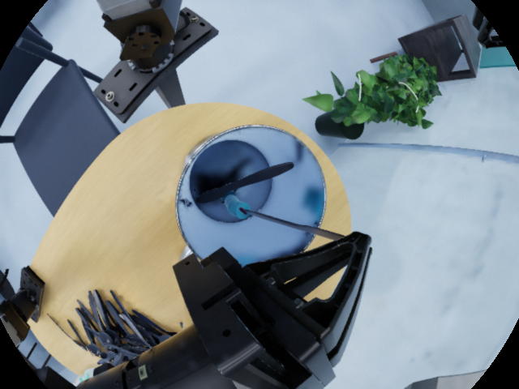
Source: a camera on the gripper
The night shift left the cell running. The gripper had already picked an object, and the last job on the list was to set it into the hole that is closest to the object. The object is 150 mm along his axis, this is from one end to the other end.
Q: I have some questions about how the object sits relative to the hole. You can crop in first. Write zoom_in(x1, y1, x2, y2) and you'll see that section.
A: zoom_in(200, 170, 300, 270)
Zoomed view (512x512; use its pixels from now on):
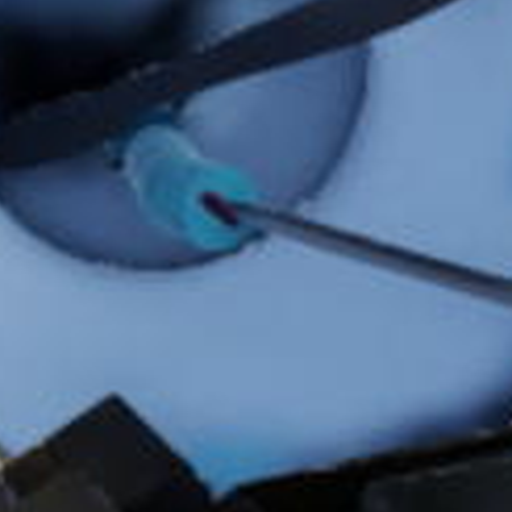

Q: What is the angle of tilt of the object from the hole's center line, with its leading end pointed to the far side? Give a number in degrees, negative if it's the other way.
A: -1

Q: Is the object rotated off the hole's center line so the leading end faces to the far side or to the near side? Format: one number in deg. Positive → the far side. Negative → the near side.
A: -1

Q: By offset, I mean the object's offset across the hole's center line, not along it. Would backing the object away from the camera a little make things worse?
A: Yes

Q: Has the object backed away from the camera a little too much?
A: Yes

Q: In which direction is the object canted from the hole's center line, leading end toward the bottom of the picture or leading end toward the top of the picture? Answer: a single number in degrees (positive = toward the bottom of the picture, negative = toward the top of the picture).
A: 1

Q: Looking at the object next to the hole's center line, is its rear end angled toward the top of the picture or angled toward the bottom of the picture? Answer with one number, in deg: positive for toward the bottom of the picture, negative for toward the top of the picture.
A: -1

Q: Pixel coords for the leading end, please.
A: (233, 208)

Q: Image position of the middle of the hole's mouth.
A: (221, 209)

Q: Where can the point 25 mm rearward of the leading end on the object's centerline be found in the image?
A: (291, 227)

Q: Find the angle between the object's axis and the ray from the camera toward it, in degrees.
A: 32

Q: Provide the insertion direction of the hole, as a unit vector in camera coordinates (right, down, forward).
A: [-0.55, -0.10, 0.83]

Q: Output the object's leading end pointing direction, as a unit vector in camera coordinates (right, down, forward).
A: [-0.56, -0.09, 0.82]

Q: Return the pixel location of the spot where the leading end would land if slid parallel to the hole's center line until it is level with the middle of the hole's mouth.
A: (231, 208)

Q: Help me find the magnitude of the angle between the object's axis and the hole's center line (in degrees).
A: 1
